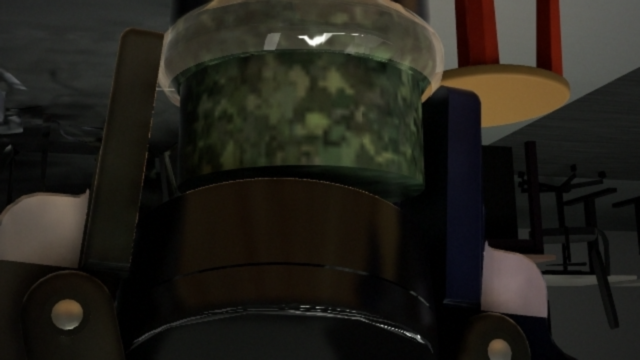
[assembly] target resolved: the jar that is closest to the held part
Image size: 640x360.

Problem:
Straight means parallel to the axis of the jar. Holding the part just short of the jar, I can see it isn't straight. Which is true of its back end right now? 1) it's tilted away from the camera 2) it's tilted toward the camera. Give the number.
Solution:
2
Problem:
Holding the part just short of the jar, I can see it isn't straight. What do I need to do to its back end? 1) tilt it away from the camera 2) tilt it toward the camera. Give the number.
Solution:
1
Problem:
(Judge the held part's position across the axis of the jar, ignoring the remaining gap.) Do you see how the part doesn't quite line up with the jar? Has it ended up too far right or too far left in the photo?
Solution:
It's ended up too far left.
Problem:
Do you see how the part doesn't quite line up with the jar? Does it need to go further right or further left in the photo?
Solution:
It needs to go further right.
